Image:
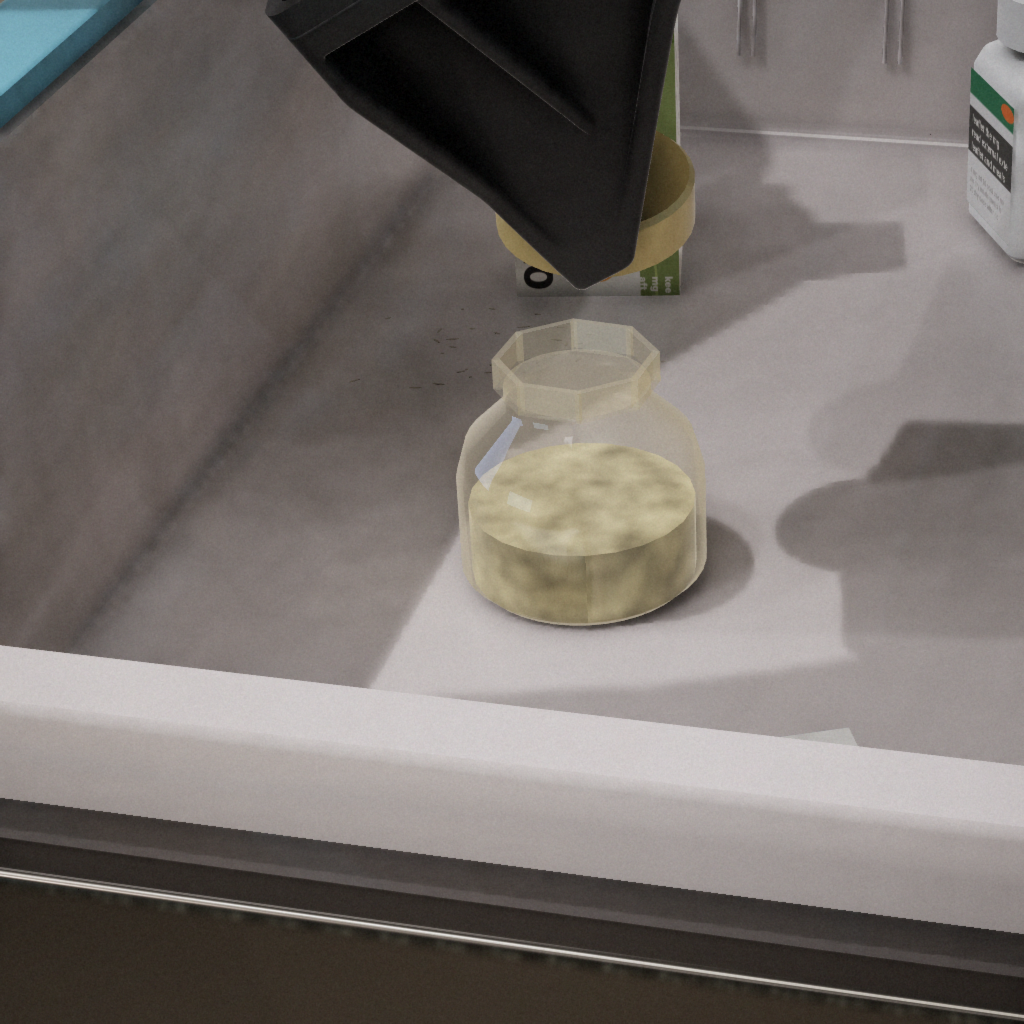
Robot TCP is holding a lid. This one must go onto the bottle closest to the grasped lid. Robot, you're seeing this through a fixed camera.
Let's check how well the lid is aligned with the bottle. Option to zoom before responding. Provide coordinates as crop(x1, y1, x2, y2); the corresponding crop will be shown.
crop(420, 90, 800, 470)
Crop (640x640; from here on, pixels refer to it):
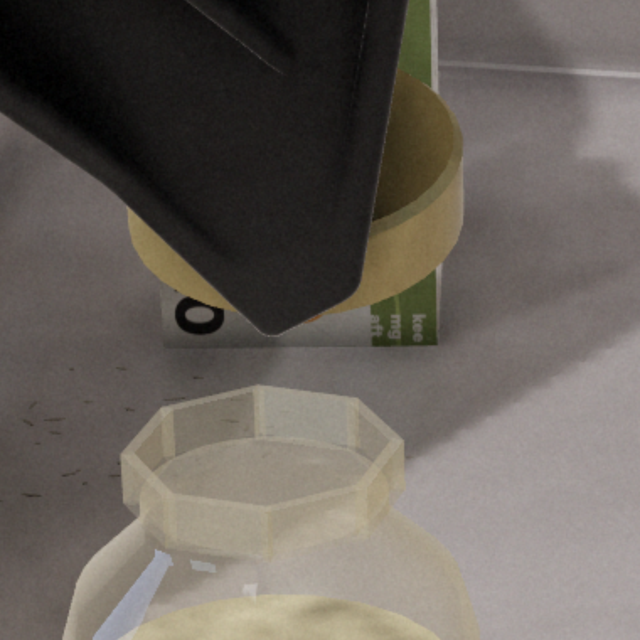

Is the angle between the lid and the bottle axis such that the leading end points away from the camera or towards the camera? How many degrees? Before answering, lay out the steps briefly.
Leading end at (295, 214)
10 mm back along its center line: (293, 140)
If it were straight, that would be at (292, 130)
The difference has a component of 7.7 px towards the camera
At about 3.63 px/mm, that's 7.7 / 3.63 = 2.1 mm
Its rear end leans asin(2.1 / 10) = 12° that way, so its leading end points away from the camera
=> Away, 12 degrees

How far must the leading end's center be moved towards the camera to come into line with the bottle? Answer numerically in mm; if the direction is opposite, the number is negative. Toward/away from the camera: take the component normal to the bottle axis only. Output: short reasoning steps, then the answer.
Leading end at (295, 214), bottle at (262, 447)
Gap along the axis ≈ 24.9 mm
Pushed straight on, it lands at (303, 416)
Its miss has a component of 28.9 px away from the camera
Scale that way ≈ 4.01 px/mm
Offset = 28.9 / 4.01 = 7.2 mm
=> 7.2

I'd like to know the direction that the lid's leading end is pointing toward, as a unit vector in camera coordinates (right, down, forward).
[0.05, 0.74, 0.67]

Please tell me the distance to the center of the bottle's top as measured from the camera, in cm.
52.4 cm
